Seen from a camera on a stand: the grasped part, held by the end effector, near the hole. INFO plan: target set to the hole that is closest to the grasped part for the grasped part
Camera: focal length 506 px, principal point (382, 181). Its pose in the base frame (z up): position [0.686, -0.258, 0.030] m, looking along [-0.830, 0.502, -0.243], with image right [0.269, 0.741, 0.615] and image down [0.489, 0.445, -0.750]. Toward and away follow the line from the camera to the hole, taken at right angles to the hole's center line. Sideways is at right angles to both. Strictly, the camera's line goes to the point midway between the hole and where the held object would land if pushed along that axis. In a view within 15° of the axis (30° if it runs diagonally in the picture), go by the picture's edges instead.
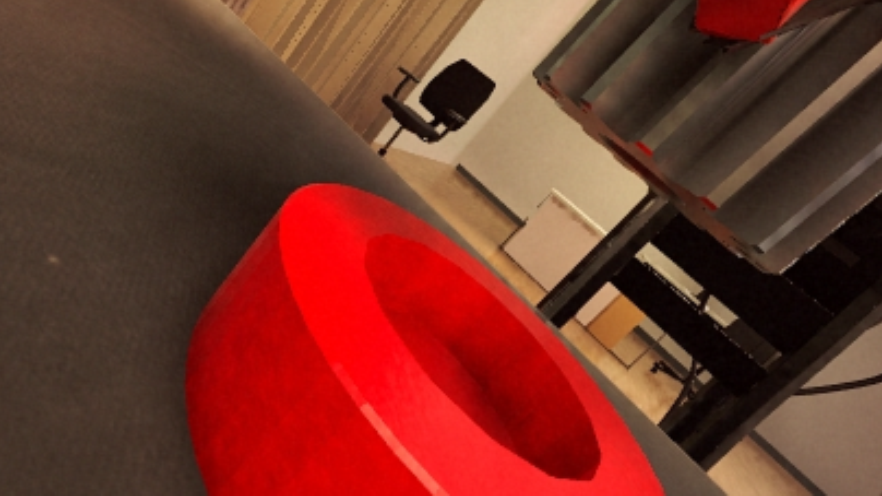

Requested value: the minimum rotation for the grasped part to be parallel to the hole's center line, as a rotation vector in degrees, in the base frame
[1, -2, 0]
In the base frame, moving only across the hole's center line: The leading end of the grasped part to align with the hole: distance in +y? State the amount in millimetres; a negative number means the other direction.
-4
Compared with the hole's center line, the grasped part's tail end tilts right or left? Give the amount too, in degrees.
right, 2°
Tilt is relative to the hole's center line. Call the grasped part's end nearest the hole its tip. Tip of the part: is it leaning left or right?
Left.
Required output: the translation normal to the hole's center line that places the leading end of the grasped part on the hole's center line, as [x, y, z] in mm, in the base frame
[3.7, -3.7, 0.0]
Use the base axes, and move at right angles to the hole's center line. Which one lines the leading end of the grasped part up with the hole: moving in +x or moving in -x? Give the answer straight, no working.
+x
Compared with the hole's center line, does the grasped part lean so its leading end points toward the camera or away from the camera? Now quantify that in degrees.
0°
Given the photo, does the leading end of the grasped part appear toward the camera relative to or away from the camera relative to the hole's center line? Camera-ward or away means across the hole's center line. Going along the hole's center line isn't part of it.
away
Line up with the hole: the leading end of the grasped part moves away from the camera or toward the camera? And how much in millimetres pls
toward, 5 mm
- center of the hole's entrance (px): (480, 336)
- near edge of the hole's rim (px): (434, 384)
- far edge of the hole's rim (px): (507, 308)
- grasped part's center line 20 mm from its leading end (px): (752, 61)
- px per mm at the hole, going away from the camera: 2.2
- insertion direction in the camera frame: [-0.62, 0.75, 0.24]
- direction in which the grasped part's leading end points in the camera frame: [-0.64, 0.72, 0.26]
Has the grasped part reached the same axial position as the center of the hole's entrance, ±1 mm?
no
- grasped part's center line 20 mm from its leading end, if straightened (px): (747, 58)
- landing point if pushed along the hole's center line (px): (485, 326)
